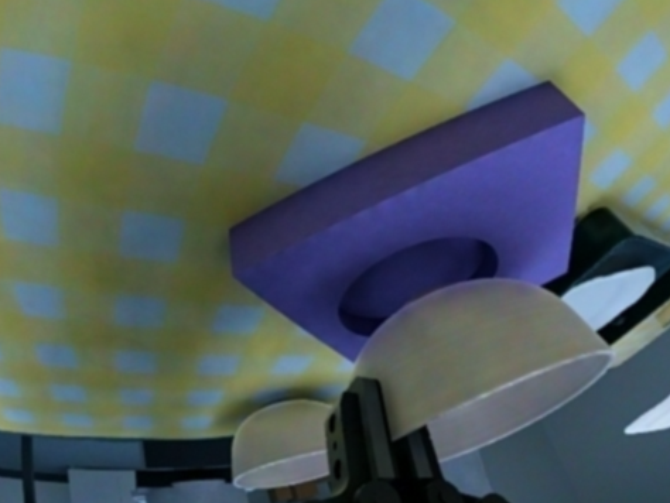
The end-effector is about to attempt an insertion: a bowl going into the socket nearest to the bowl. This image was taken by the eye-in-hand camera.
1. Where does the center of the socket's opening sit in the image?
(421,294)
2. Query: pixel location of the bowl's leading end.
(438,311)
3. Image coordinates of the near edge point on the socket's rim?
(401,249)
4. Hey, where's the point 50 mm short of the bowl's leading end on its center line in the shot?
(482,407)
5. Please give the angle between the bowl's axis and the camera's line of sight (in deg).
64°
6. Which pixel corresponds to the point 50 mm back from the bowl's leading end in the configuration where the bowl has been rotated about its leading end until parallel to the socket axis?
(482,408)
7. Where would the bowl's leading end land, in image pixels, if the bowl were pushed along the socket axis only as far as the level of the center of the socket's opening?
(427,286)
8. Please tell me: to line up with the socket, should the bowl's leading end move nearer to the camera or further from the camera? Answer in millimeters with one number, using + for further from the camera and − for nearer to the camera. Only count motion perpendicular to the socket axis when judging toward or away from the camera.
4.2
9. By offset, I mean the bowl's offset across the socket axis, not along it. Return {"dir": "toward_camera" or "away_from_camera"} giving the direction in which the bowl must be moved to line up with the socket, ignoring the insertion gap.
{"dir": "away_from_camera"}
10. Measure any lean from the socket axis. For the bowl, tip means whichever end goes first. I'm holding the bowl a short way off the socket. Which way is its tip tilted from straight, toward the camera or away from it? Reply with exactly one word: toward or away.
away
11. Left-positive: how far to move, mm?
4.3 mm
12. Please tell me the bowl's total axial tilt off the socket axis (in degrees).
2°
